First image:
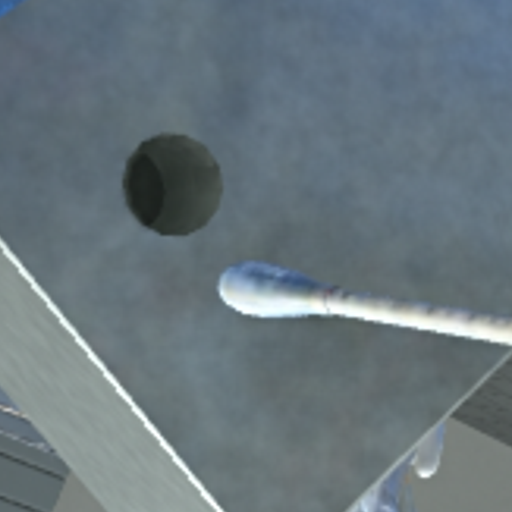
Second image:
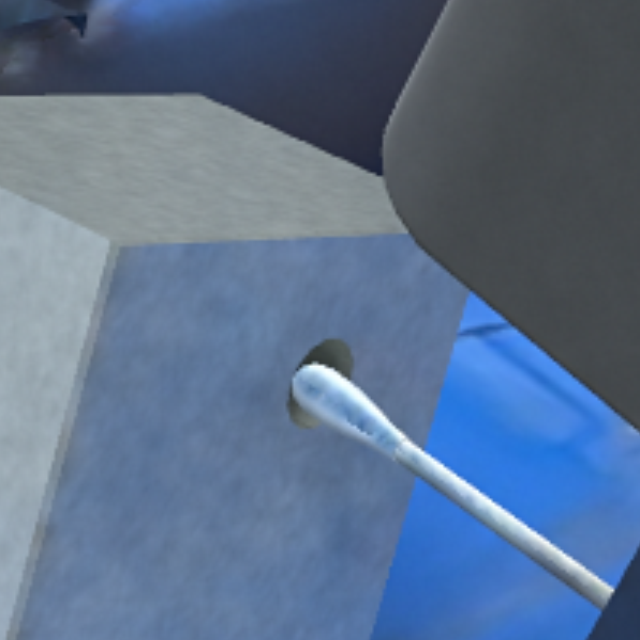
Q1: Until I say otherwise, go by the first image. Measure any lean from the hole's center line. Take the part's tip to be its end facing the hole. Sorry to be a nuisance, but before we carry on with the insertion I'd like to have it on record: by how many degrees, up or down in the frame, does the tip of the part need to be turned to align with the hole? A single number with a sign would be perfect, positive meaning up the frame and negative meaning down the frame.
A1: -6°
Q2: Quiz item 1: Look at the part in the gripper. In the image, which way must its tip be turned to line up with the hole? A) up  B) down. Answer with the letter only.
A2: B
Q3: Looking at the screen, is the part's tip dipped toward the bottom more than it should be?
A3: No
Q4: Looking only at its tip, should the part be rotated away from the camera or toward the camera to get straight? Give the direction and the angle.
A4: Away from the camera, 9°
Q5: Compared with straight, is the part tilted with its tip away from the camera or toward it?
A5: It's tilted with its tip toward the camera.
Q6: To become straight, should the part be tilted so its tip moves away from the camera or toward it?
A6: It should be tilted so its tip moves away from the camera.
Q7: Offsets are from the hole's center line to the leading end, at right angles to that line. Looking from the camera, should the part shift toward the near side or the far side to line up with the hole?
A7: Near side
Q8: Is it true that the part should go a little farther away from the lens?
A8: No
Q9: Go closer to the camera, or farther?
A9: Closer.
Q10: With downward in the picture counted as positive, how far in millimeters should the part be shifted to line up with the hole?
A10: -9 mm
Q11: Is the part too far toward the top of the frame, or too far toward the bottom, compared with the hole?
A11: Too far toward the bottom
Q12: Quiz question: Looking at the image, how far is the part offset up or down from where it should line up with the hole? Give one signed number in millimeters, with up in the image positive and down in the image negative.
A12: -9 mm
